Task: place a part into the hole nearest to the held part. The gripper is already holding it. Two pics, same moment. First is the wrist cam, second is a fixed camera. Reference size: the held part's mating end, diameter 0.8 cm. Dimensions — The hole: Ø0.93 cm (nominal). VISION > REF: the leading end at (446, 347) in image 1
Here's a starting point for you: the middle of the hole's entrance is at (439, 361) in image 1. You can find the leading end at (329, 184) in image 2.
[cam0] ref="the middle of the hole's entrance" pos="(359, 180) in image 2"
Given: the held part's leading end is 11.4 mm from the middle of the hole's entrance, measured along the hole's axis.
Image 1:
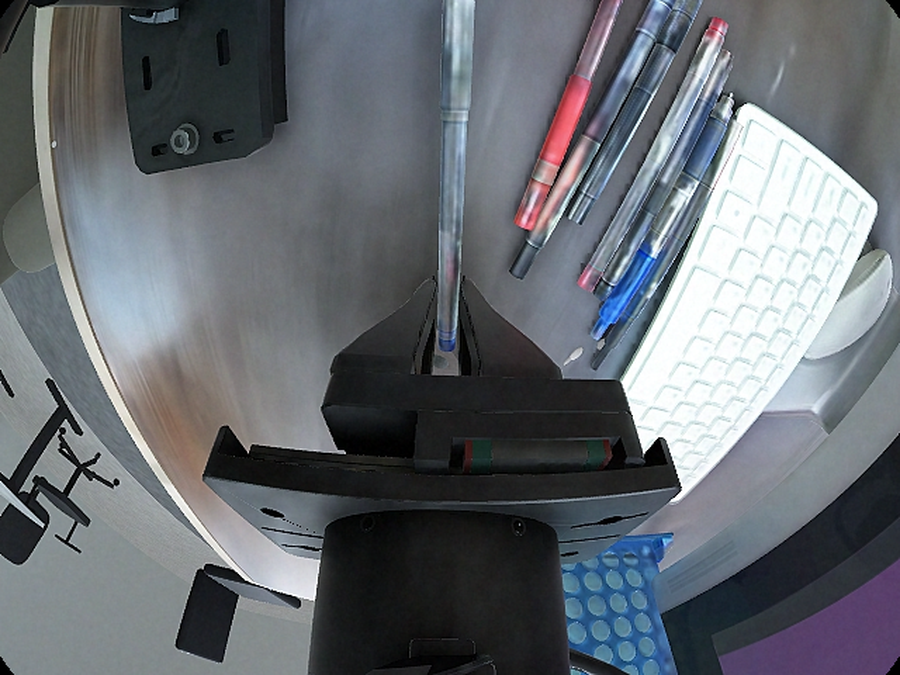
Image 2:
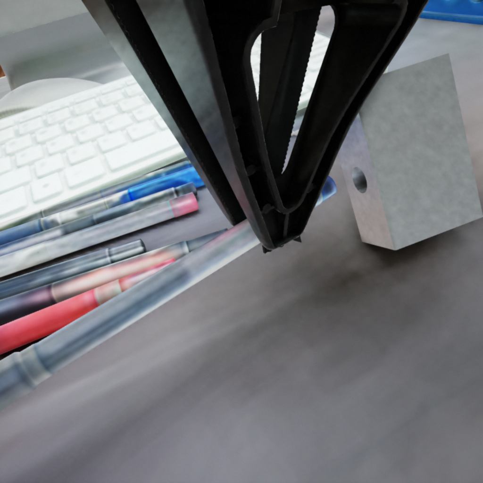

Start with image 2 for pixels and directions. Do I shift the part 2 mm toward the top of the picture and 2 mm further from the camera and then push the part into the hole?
No. That move goes the wrong way. Swing the part's back end 10 degrees toward the top of the picture and 15 degrees further from the camera, pivoting on its leading end. Move the part 2 mm toward the bottom of the picture and 2 mm further from the camera. Then guide it straight in.
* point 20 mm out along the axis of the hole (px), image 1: (453, 329)
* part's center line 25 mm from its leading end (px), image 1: (448, 299)
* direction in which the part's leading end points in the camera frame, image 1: [-0.03, 0.79, 0.61]
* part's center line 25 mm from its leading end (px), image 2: (271, 219)
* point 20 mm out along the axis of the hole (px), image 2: (305, 199)
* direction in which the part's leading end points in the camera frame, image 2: [0.79, -0.49, 0.36]
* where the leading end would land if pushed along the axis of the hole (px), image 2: (359, 173)
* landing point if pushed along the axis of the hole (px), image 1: (438, 365)
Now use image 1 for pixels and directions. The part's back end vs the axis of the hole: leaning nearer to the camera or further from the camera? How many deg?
nearer, 5 degrees
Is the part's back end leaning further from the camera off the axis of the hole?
no
